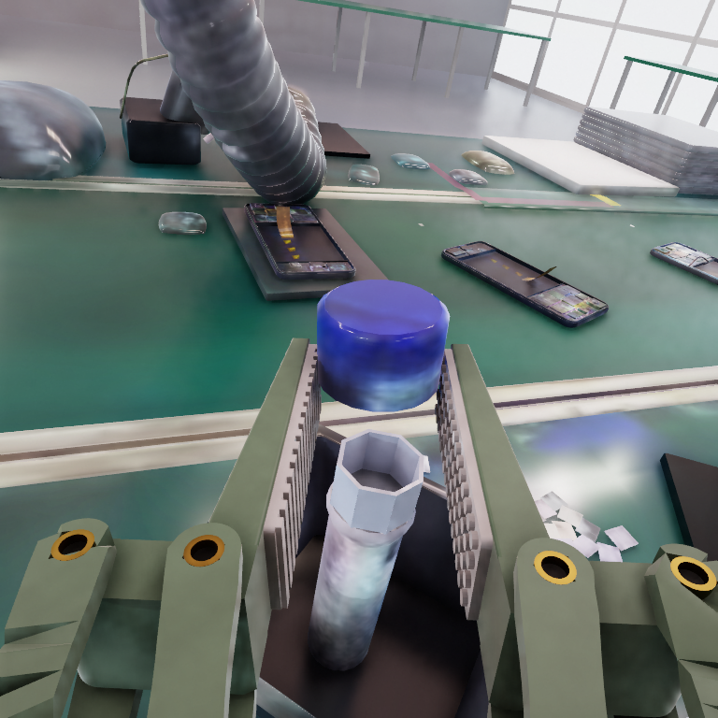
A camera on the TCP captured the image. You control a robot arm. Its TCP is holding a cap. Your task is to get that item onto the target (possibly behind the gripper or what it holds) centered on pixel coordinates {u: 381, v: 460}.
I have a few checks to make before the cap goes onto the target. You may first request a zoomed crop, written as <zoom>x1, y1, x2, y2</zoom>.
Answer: <zoom>180, 250, 490, 560</zoom>
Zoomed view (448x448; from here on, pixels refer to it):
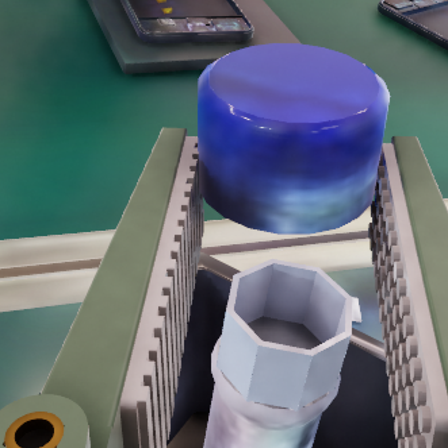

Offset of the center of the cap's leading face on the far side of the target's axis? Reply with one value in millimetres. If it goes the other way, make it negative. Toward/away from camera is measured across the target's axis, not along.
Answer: -1

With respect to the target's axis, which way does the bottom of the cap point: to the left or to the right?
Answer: right

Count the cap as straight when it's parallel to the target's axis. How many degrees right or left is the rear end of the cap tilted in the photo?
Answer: 6° left.

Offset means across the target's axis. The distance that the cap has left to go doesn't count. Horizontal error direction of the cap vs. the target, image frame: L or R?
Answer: L

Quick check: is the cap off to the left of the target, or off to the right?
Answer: It's off to the left.
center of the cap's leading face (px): (286, 179)
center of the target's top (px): (291, 304)
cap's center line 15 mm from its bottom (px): (291, 111)
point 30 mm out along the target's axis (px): (317, 195)
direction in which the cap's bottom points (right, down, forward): [-0.05, 0.84, 0.55]
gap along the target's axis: 33 mm
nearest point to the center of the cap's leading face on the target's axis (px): (320, 183)
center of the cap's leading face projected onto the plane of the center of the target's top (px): (260, 301)
